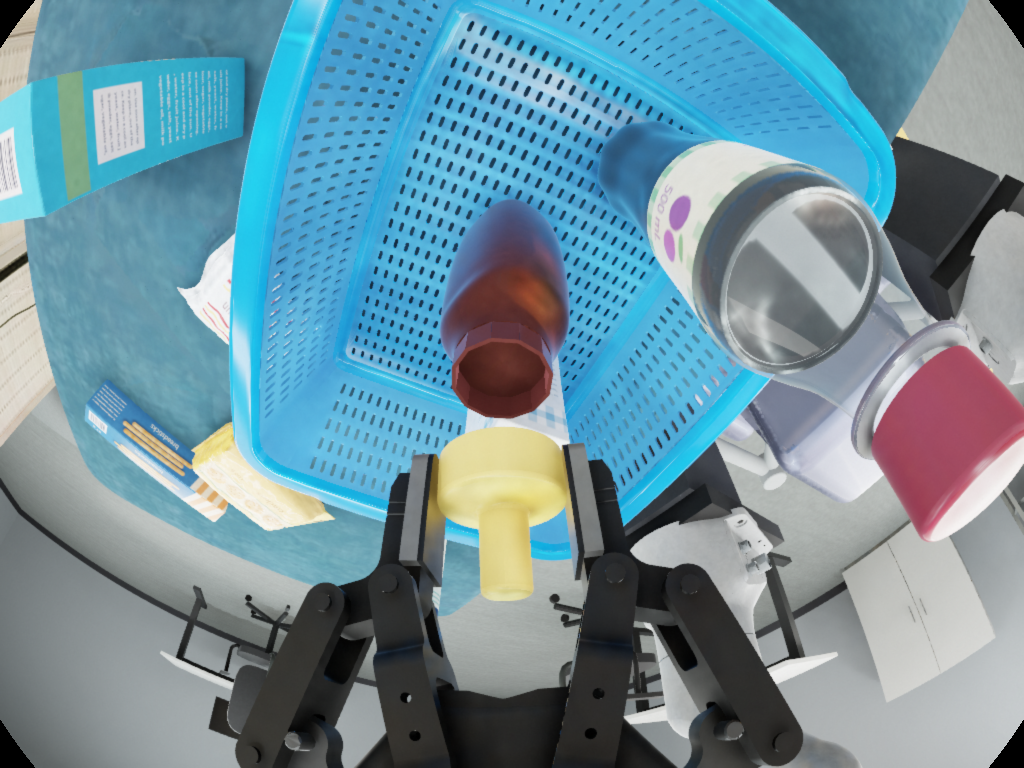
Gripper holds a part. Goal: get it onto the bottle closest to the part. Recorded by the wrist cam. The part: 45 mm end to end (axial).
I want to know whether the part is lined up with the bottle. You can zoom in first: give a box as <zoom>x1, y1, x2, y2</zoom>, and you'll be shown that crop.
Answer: <zoom>300, 250, 680, 630</zoom>
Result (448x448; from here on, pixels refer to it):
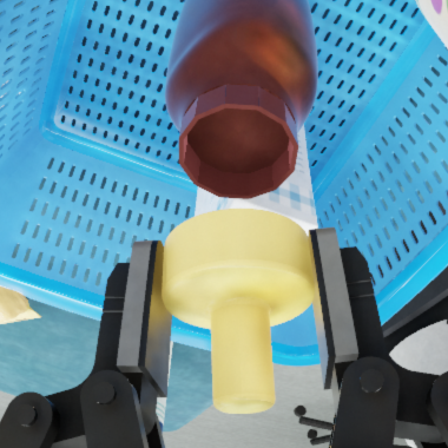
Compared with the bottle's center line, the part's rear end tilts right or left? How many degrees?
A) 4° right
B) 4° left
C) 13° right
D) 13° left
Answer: A
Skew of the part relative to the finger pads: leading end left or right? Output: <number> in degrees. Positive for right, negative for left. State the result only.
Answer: -1
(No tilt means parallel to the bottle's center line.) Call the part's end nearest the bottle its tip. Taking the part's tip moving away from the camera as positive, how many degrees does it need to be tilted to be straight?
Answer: 10°
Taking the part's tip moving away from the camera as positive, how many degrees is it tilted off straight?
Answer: -10°
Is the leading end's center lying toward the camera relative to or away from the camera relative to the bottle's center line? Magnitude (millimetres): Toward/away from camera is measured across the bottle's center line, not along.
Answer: away, 18.0 mm
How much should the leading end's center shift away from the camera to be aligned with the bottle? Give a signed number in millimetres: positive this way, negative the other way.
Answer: -18.0
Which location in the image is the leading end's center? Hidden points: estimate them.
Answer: (236, 250)
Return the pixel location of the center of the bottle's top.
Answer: (237, 154)
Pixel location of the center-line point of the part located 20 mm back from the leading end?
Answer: (239, 315)
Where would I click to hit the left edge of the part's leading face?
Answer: (164, 251)
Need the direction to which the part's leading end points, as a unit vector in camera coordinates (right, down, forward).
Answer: [-0.05, -0.74, 0.67]
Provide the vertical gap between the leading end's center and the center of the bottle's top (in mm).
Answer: 20.1 mm
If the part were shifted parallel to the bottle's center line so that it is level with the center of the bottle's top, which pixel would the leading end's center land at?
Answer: (238, 200)
